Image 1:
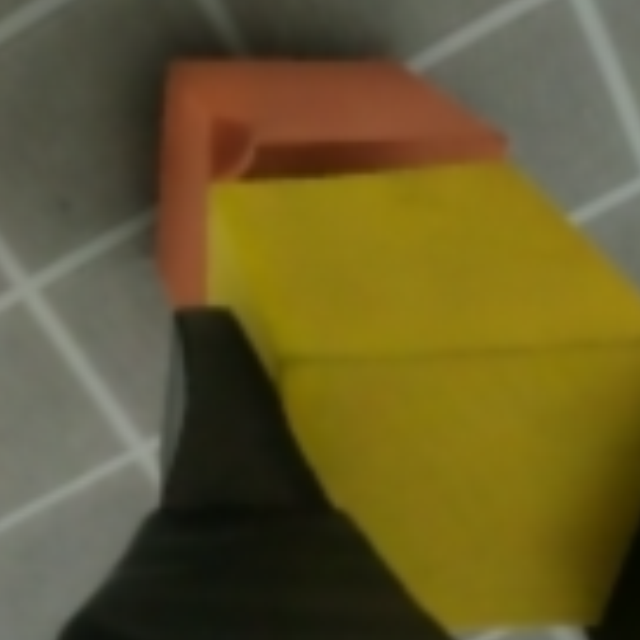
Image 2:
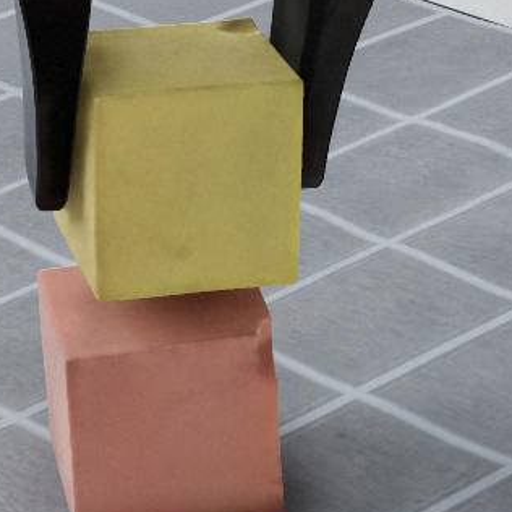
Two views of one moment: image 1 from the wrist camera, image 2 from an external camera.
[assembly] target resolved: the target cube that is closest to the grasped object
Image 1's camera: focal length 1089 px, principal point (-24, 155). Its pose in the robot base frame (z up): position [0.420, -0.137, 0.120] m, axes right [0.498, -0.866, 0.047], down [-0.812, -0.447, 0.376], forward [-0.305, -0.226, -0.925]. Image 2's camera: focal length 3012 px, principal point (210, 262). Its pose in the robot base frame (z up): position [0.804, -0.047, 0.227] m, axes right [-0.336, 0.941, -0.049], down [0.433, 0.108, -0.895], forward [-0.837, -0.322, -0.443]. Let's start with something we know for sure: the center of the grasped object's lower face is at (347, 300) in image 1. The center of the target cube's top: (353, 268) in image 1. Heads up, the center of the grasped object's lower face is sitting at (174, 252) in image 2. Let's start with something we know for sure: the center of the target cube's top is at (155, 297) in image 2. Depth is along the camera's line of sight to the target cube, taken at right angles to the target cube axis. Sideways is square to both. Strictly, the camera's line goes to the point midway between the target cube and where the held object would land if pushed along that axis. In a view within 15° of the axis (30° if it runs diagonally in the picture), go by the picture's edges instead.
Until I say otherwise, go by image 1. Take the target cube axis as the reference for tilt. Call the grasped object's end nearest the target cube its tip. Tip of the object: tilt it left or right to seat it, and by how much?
Left by 5°

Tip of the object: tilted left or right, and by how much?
Right by 5°

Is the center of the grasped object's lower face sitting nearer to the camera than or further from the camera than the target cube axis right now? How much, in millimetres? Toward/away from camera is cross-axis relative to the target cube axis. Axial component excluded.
Nearer, 2.3 mm

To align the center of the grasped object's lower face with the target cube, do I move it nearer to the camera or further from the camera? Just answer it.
Further

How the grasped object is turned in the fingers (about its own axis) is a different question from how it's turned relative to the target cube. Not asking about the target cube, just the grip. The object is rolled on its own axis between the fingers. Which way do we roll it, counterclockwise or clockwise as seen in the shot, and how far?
Clockwise, 6°

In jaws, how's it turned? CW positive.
-6°

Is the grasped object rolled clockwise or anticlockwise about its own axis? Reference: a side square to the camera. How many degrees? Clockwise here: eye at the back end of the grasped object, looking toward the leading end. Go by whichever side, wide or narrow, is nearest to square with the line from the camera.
Clockwise, 26 degrees

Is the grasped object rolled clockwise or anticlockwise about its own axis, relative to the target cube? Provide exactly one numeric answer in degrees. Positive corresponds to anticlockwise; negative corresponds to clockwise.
4
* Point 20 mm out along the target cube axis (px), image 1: (420, 354)
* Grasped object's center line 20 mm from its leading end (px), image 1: (400, 402)
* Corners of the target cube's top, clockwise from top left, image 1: (224, 143), (515, 136), (468, 381), (204, 390)
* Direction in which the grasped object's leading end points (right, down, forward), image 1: [0.04, -0.40, 0.91]
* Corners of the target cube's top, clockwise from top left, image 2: (35, 266), (239, 240), (281, 331), (64, 359)
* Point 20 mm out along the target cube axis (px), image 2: (148, 188)
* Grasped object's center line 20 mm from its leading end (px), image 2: (177, 139)
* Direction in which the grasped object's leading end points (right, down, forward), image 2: [-0.03, 0.91, 0.40]
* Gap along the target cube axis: 8.0 mm
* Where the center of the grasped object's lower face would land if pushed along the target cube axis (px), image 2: (176, 295)
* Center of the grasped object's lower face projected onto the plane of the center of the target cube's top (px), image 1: (324, 269)
